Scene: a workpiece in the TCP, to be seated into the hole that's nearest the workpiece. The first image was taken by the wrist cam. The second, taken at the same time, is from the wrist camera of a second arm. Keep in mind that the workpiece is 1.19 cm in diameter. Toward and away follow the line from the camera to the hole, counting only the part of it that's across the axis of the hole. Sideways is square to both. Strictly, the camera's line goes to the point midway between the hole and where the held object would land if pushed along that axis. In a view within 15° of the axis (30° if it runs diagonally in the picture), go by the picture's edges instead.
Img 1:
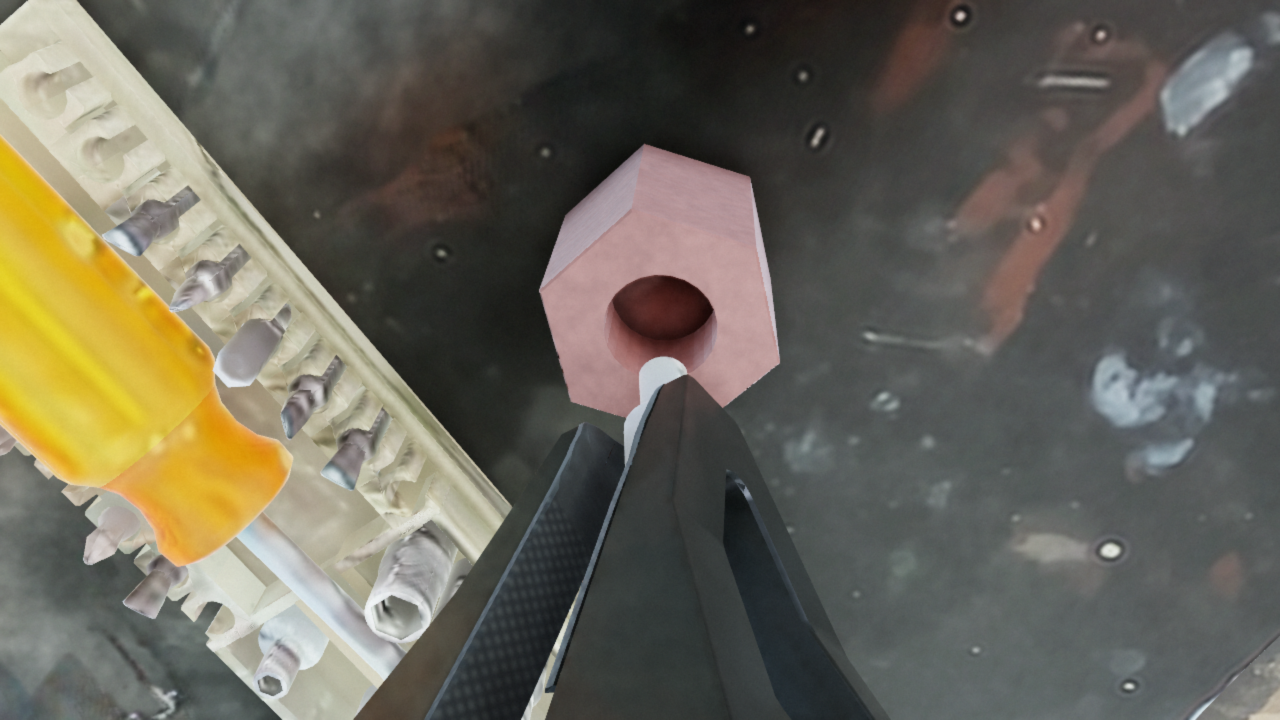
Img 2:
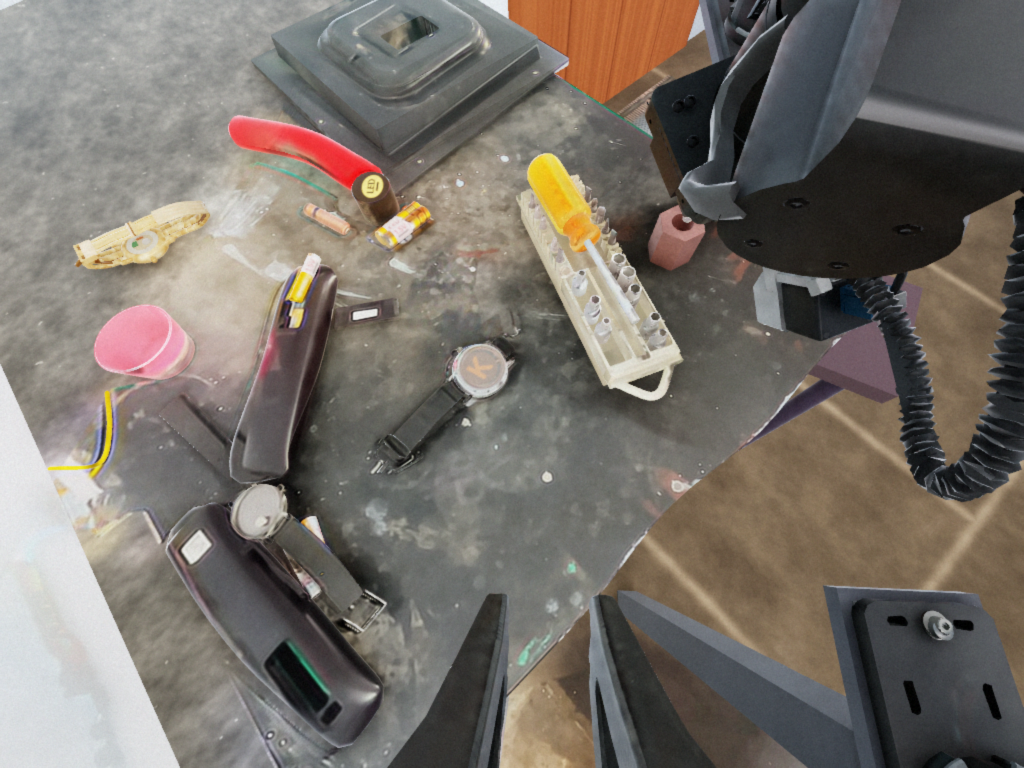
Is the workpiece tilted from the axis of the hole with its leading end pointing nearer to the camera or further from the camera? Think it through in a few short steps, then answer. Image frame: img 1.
If it were straight, the workpiece would be seen about 26° from end-on
It's seen about 42° from end-on
Its rear end leans 42 - 26 = 16° further from the camera, so its leading end points nearer to the camera
Final answer: nearer
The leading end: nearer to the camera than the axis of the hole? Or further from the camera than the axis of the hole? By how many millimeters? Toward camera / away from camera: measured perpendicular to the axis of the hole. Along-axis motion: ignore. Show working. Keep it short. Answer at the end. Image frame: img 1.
Img 1: leading end at (663, 373), hole at (660, 328)
Img 2: leading end at (686, 218), hole at (682, 222)
Let g be the gap along the axis, d the offset away from img 1's camera, and s the offset to the right in img 1
s ≈ 1.0 mm
In img 1 it looks 6.4 mm out along the axis: 0.4 g + 0.92 d - 0.01 s = 6.4
In img 2 it looks 3.3 mm out along the axis: 0.72 g - 0.69 d + 0.1 s = 3.3
Solving: g = 7.9 mm, d = 3.6 mm
Final answer: 3.6 mm further
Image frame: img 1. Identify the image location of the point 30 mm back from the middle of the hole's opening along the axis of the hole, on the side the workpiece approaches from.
(650, 421)
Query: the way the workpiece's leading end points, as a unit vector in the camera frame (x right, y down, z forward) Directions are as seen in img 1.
[-0.03, -0.66, 0.75]
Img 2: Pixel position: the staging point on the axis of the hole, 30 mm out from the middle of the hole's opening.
(697, 192)
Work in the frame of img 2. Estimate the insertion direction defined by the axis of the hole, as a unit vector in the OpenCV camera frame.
[0.04, 0.36, 0.93]
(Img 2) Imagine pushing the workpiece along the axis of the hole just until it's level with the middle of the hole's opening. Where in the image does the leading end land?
(683, 226)
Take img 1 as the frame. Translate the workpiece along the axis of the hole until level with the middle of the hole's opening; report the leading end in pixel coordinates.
(665, 350)
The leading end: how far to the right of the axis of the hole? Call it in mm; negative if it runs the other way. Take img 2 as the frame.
1.5
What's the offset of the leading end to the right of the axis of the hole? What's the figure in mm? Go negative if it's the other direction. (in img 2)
1.5
